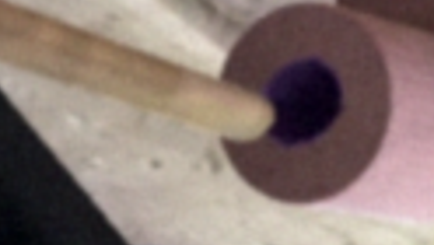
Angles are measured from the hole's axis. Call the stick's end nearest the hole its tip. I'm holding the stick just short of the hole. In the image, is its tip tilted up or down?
Down

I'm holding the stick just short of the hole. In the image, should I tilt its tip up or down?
Up

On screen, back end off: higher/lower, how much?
Higher, 4°

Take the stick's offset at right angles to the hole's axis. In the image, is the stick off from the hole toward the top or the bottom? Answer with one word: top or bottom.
bottom
